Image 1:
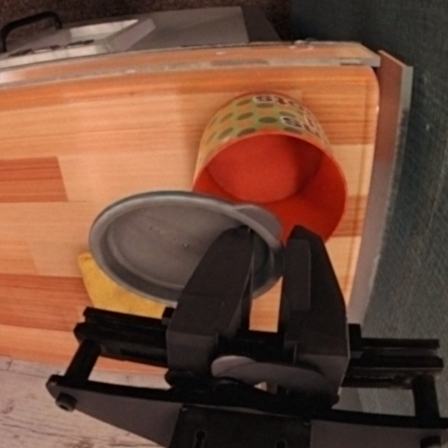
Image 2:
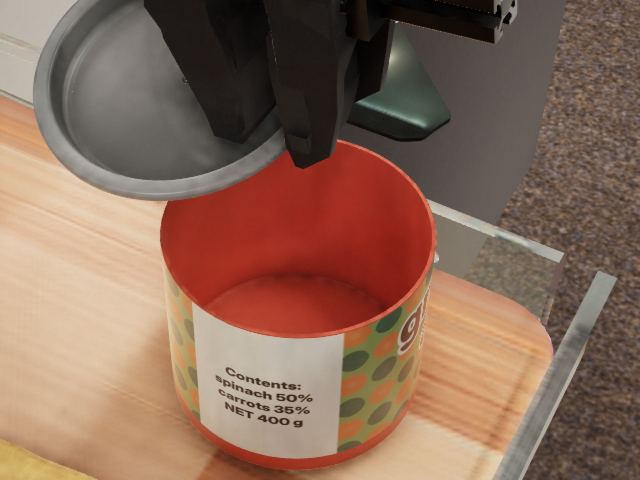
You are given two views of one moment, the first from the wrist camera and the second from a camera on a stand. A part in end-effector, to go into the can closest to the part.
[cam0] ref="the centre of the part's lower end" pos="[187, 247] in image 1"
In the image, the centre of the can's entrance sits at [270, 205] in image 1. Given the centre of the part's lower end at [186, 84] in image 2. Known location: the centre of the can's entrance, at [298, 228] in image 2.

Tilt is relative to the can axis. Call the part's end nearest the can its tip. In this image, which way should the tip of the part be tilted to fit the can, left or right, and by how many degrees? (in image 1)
Left, 2 degrees
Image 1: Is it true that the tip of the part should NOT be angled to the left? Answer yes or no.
no
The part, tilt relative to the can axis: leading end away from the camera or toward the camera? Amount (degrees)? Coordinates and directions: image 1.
Toward, 16°
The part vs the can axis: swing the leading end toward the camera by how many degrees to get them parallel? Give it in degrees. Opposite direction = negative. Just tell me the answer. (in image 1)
-16
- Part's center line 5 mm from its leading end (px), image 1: [185, 259]
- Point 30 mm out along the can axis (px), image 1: [276, 252]
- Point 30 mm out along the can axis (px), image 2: [300, 132]
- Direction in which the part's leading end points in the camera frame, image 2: [0.15, 0.49, 0.86]
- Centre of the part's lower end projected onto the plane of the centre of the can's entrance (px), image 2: [193, 177]
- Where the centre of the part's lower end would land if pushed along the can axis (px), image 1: [195, 202]
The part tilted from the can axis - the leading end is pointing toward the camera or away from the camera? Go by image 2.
Away
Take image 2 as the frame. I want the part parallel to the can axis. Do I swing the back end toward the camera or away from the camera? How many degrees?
Away, 12°
